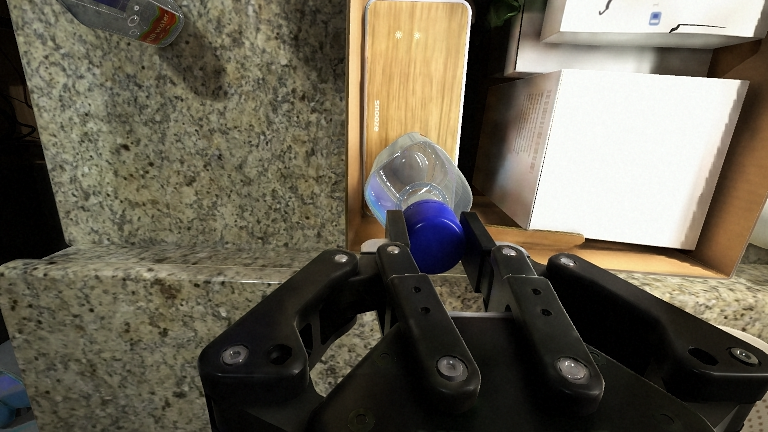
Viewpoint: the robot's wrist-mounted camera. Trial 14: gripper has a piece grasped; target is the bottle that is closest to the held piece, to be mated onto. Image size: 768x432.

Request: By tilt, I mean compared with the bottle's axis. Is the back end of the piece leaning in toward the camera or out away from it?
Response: away
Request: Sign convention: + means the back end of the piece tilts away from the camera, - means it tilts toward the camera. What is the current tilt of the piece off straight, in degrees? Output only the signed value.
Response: +8
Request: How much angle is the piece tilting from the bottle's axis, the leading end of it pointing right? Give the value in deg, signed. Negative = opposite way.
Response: -1
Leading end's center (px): (426, 227)
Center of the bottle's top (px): (425, 219)
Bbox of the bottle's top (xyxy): [401, 196, 448, 241]
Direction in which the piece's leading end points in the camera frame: [-0.04, -0.40, 0.91]
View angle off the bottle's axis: 18°
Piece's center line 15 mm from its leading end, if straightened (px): (429, 237)
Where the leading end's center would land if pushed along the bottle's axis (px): (424, 219)
